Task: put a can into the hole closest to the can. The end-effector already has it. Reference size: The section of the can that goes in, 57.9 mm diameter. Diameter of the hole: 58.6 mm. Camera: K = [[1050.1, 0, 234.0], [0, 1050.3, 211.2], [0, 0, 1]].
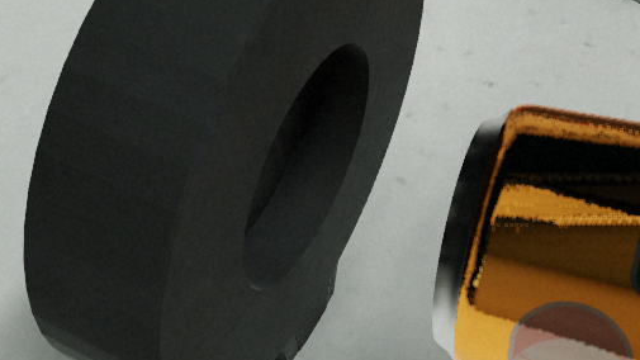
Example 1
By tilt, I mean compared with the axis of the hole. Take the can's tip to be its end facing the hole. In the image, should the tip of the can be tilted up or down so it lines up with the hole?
up
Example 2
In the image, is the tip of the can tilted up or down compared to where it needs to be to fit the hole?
down
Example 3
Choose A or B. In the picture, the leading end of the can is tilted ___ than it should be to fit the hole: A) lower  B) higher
A
